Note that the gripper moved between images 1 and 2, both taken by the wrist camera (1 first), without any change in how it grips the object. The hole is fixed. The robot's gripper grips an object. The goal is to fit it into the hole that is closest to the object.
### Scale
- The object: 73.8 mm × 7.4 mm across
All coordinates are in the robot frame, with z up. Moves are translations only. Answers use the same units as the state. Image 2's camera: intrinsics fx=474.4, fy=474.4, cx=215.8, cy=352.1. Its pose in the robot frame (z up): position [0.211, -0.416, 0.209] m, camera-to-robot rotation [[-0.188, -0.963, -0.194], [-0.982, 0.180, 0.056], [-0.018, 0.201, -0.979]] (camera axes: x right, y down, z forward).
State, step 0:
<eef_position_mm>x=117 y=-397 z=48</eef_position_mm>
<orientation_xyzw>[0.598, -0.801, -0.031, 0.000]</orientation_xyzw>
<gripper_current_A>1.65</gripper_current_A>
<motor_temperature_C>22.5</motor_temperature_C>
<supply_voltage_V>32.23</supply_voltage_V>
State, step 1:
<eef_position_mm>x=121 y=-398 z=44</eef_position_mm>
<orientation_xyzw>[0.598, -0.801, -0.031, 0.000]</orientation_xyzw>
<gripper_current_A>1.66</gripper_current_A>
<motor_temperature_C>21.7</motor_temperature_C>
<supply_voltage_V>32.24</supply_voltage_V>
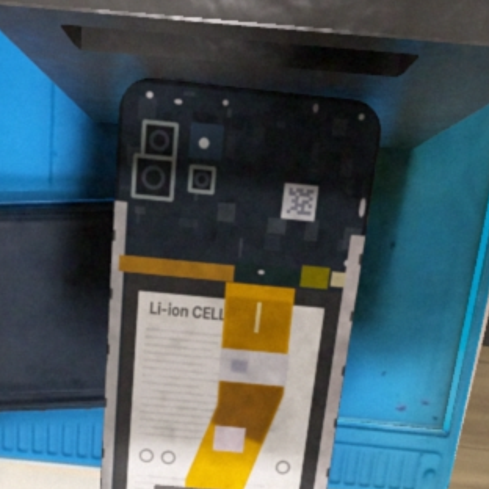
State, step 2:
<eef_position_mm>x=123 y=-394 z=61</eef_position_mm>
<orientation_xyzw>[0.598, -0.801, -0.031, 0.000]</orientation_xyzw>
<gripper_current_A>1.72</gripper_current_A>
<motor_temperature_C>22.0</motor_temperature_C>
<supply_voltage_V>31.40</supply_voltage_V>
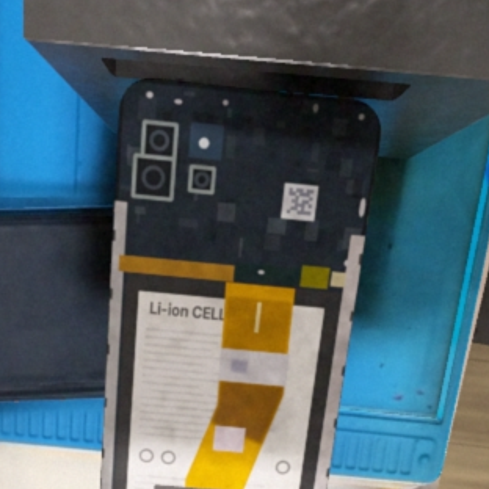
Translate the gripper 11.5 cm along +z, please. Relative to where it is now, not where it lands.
x=0 y=0 z=115

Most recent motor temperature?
22.0 C

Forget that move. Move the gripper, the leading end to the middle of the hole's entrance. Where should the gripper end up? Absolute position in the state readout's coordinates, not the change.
x=124 y=-394 z=68
